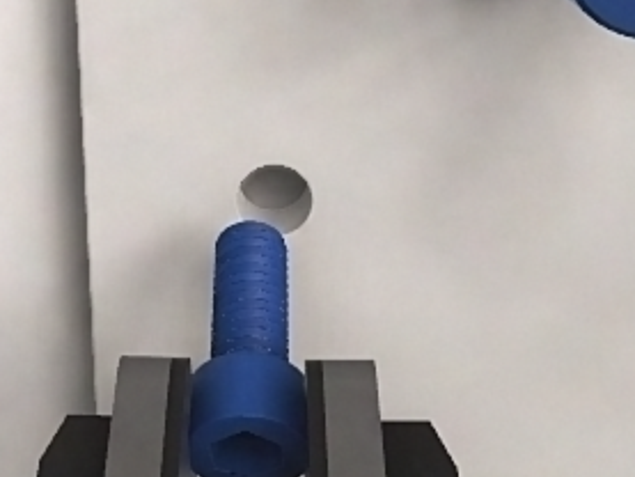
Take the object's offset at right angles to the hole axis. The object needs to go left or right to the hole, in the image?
Right
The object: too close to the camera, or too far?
Too far
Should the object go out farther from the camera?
No
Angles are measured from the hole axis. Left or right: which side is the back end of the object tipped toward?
Left
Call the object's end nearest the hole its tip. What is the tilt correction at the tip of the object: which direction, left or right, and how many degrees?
Left, 2°
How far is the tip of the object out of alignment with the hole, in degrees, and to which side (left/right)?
2 degrees, right
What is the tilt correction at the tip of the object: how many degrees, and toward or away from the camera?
24° away from the camera
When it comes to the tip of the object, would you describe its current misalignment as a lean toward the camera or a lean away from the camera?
Toward
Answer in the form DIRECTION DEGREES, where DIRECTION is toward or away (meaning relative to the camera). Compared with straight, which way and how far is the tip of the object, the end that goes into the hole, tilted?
toward 24
